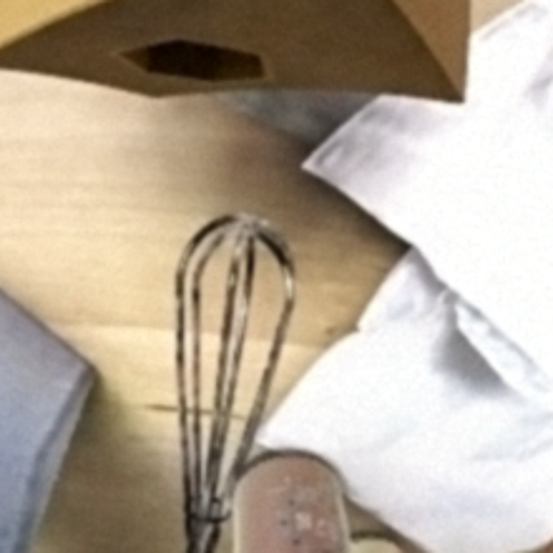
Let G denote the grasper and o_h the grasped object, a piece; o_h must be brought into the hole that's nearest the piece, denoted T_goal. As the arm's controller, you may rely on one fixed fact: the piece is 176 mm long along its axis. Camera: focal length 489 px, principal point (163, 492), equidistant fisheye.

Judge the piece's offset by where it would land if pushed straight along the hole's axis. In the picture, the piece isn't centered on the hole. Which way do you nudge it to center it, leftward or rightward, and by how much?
Leftward, 9.8 mm

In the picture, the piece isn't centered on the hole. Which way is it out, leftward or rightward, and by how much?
Rightward, 9.8 mm

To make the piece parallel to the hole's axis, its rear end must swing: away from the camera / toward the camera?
away

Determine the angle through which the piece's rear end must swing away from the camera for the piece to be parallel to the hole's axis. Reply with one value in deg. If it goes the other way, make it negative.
4

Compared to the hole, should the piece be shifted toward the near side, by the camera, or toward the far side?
Toward the far side, 4.4 mm.

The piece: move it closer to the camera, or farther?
Farther

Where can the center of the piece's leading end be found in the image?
(248, 215)

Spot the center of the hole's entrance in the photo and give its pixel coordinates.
(196, 63)

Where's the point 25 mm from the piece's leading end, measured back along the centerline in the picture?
(226, 377)

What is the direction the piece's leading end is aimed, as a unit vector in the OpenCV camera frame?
[0.10, -0.87, -0.49]

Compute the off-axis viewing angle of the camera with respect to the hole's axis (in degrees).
73

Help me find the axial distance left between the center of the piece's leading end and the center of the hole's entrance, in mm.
23.8

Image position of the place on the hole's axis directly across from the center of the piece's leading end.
(181, 207)

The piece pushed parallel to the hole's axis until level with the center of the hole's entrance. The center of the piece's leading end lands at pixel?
(265, 63)
